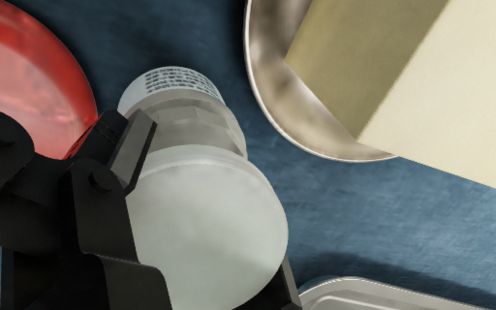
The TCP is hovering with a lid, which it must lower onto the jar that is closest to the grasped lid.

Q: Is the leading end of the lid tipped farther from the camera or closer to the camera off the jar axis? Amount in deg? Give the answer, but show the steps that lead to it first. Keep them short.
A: Leading end at (189, 227)
10 mm back along its center line: (192, 249)
If it were straight, that would be at (194, 252)
The difference has a component of 3.3 px closer to the camera
At about 2.62 px/mm, that's 3.3 / 2.62 = 1.3 mm
Its tail end leans asin(1.3 / 10) = 7° that way, so its leading end points farther from the camera
=> farther, 7°
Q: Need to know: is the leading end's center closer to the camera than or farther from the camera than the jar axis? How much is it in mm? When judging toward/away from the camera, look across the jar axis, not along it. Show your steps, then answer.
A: Leading end at (189, 227), jar at (184, 176)
Gap along the axis ≈ 28.4 mm
Pushed straight on, it lands at (178, 171)
Its miss has a component of 6.6 px closer to the camera
Scale that way ≈ 2.34 px/mm
Offset = 6.6 / 2.34 = 2.8 mm
=> closer, 2.8 mm
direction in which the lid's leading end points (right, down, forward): [-0.14, -0.47, 0.87]
